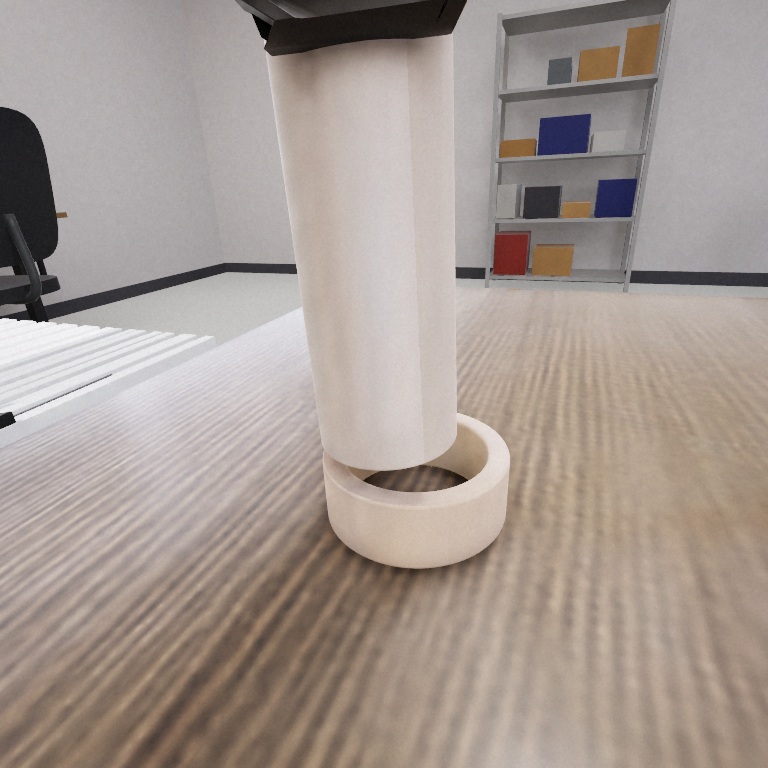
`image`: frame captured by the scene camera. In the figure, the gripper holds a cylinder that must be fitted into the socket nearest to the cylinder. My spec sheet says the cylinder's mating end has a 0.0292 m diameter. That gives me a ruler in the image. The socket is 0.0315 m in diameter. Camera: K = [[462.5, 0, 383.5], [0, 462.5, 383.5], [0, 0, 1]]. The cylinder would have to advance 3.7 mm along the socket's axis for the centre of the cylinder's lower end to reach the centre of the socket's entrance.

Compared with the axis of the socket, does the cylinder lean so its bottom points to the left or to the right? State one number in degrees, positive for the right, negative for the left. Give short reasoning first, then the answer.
Bottom at (389, 433)
50 mm back along its center line: (368, 182)
If it were straight, that would be at (379, 182)
The difference has a component of 10.2 px to the left
At about 5.72 px/mm, that's 10.2 / 5.72 = 1.8 mm
Its top leans asin(1.8 / 50) = 2° that way, so its bottom points to the right
Answer: 2

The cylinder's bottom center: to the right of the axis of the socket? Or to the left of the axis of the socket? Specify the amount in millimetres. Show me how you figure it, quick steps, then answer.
Bottom at (389, 433), socket at (414, 447)
Gap along the axis ≈ 3.7 mm
Pushed straight in, it lands at (389, 448)
Its miss has a component of 25.3 px to the left
Scale that way ≈ 4.54 px/mm
Offset = 25.3 / 4.54 = 5.6 mm
Answer: 5.6 mm left

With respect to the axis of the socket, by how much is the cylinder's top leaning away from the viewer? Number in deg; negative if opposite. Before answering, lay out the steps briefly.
If it were straight, the cylinder would be seen about 61° from end-on
It's seen about 61° from end-on
Its top leans 61 - 61 = 0°
Answer: 0
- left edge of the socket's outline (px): (342, 448)
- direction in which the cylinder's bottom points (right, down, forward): [0.07, 0.92, 0.40]
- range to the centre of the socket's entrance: 10.3 cm
